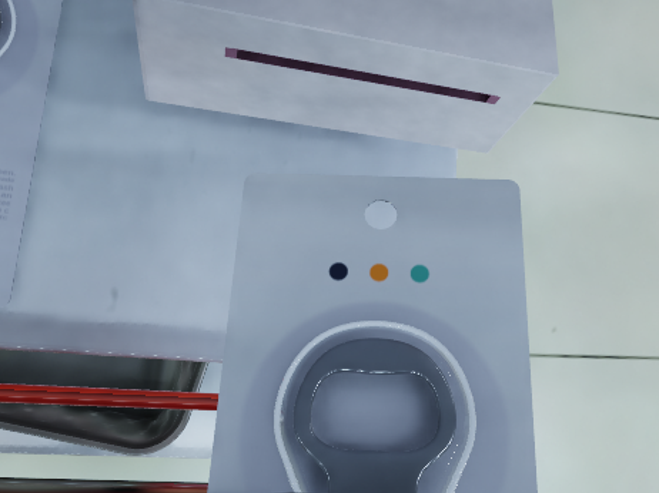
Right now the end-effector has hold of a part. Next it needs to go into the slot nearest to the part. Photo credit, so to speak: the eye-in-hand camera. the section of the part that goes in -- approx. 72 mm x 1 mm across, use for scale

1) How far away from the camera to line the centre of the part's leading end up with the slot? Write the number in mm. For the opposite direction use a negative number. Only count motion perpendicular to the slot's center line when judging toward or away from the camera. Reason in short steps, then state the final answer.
Leading end at [381, 176], slot at [368, 77]
Gap along the axis ≈ 34.7 mm
Pushed straight in, it lands at [384, 66]
Its miss has a component of 11.5 px toward the camera
Scale that way ≈ 2.12 px/mm
Offset = 11.5 / 2.12 = 5.4 mm
Final answer: +5.4
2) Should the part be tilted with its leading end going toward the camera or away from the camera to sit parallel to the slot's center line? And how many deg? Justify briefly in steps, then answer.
If it were straight, the part would be seen about 63° from end-on
It's seen about 62° from end-on
Its back end leans 63 - 62 = 1° toward the camera, so its leading end points away from the camera
Final answer: toward, 1 deg
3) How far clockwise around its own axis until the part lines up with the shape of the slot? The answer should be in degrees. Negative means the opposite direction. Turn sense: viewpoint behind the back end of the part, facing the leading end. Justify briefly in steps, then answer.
Across its leading end, its midline runs from [247, 173] to [517, 180]
Matched to the slot, that would run from [244, 155] to [506, 196]
So it's rolled about 15° counterclockwise
Final answer: +15
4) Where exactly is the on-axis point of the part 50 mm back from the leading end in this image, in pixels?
[376, 366]
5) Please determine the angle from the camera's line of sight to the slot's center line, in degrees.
55 deg
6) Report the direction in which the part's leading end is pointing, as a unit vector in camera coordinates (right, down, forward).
[0.03, -0.93, 0.37]
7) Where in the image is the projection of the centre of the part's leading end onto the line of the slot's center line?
[365, 185]
